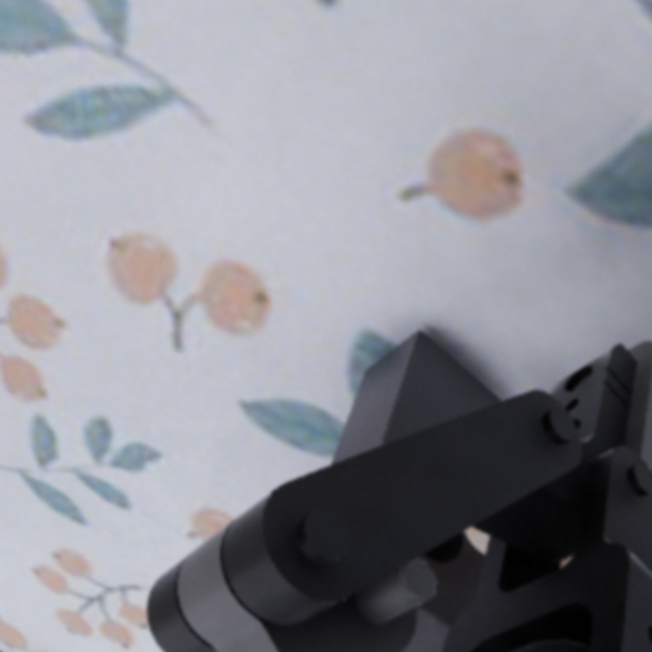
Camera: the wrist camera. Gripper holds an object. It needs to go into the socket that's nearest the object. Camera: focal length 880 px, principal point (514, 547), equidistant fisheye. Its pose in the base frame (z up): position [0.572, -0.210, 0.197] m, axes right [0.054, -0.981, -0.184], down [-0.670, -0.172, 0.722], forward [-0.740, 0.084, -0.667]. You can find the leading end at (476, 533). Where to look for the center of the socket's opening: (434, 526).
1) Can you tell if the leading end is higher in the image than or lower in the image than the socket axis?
lower
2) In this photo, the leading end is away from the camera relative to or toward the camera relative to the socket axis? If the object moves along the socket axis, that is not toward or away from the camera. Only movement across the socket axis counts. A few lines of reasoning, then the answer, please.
Leading end at (476, 533), socket at (434, 526)
Gap along the axis ≈ 5.9 mm
Pushed straight in, it lands at (457, 542)
Its miss has a component of 12.6 px away from the camera
Scale that way ≈ 2.85 px/mm
Offset = 12.6 / 2.85 = 4.4 mm
So: away
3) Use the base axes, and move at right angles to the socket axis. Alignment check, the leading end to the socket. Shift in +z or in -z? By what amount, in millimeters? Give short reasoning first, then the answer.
Move down in the image ≈ -5.6 mm, along [-0.60, -0.61, 0.52]
Move away from the camera ≈ -4.4 mm, along [-0.36, -0.37, -0.86]
z: -5.6 × 0.52 + -4.4 × -0.86 = 0.9 mm
So: 0.9 mm +z
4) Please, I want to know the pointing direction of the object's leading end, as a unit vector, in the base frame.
[-0.71, 0.69, 0.13]
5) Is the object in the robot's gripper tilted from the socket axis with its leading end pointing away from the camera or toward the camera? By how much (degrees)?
6° toward
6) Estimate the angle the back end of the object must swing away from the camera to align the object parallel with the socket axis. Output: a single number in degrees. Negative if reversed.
-6
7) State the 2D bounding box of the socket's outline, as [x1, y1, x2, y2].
[405, 490, 462, 563]
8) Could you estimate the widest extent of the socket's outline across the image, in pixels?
78
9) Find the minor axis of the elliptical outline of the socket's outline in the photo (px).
50
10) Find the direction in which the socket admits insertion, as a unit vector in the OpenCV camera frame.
[-0.73, 0.36, 0.59]
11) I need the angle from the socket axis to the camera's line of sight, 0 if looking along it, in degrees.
50
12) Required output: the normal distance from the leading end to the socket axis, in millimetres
7.2
